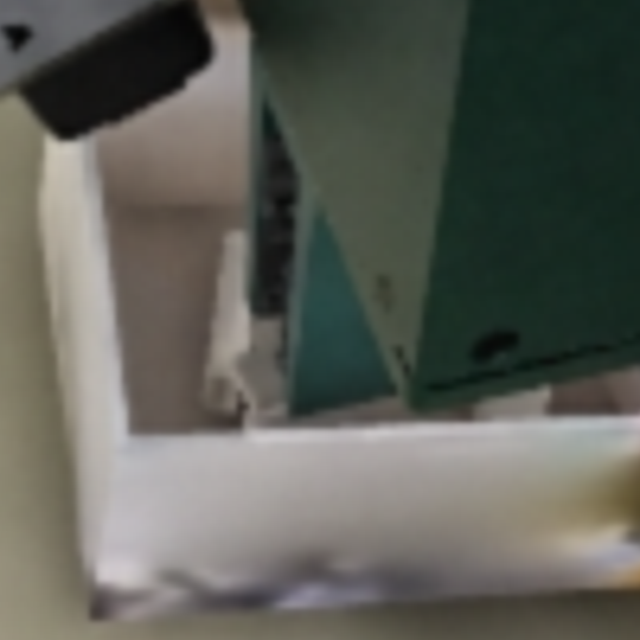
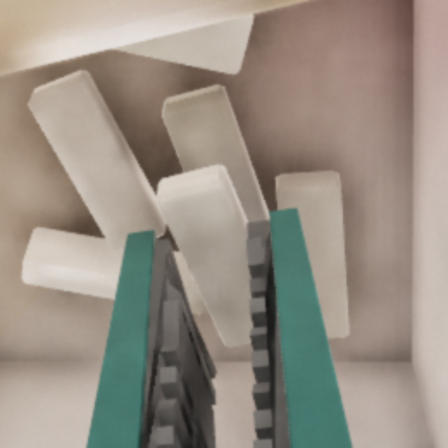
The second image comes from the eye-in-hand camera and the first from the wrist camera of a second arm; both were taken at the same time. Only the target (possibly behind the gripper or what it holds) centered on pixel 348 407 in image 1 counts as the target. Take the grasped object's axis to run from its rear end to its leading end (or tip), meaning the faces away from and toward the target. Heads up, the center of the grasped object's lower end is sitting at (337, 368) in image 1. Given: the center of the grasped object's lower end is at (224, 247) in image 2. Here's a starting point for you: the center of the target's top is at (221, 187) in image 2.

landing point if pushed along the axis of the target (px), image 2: (225, 206)
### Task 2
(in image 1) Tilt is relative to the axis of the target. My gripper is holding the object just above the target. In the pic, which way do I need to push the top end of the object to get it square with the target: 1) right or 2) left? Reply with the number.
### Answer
1
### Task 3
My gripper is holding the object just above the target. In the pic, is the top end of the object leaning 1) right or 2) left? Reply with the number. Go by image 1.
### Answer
2
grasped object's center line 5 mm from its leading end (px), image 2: (224, 270)
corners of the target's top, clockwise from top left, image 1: (244, 405), (426, 360), (453, 408), (269, 455)
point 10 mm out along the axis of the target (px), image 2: (220, 223)
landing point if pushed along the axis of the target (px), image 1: (326, 410)
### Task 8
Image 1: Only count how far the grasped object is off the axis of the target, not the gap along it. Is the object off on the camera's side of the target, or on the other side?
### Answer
the camera's side
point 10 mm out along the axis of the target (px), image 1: (358, 369)
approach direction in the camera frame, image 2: [0.11, -0.44, 0.89]
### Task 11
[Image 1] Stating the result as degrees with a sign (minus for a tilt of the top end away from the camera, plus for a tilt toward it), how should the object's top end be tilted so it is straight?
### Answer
-2°
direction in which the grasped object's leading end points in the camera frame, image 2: [0.09, -0.52, 0.85]
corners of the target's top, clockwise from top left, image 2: (159, 113), (223, 96), (280, 257), (220, 270)
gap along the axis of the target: 11.2 mm
